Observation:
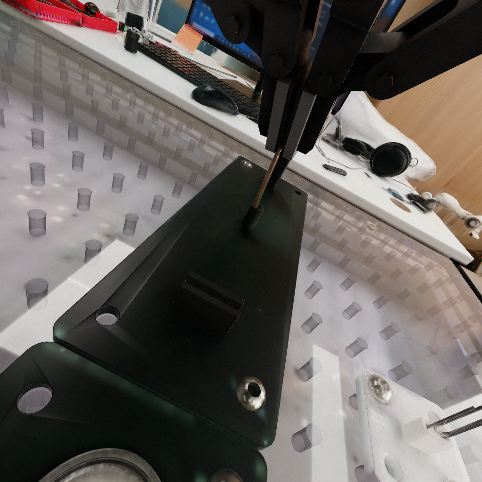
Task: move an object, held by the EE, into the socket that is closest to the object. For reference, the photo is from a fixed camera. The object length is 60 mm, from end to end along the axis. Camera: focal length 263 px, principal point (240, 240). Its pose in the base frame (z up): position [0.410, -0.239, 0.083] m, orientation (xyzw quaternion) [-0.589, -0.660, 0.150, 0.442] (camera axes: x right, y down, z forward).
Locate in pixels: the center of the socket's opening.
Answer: (257, 206)
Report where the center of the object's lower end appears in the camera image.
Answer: (254, 207)
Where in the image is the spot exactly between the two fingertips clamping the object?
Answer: (288, 133)
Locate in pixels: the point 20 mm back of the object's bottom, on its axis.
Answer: (270, 170)
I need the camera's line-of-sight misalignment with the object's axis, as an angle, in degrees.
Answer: 77
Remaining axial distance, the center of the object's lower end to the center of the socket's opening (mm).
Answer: 1.7 mm
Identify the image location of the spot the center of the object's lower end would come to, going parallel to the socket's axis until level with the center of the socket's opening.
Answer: (253, 209)
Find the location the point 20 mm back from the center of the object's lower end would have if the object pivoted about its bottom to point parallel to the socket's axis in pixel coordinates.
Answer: (272, 174)
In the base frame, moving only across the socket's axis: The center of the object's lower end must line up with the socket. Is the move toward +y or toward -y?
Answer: +y
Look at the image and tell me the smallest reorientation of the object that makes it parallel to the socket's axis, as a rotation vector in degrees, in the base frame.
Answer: [0, 15, 0]
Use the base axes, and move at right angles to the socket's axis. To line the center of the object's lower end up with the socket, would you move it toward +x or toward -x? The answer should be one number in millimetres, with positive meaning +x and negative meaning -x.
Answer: -5.2
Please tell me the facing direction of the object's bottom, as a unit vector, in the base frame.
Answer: [0.25, 0.00, -0.97]
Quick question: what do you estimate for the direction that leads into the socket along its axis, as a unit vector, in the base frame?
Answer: [0.00, 0.00, -1.00]
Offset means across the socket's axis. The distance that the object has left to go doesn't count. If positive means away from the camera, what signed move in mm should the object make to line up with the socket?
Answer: +6.2 mm
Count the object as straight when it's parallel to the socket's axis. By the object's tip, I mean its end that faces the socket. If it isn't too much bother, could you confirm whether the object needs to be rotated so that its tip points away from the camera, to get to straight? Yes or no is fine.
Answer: Yes
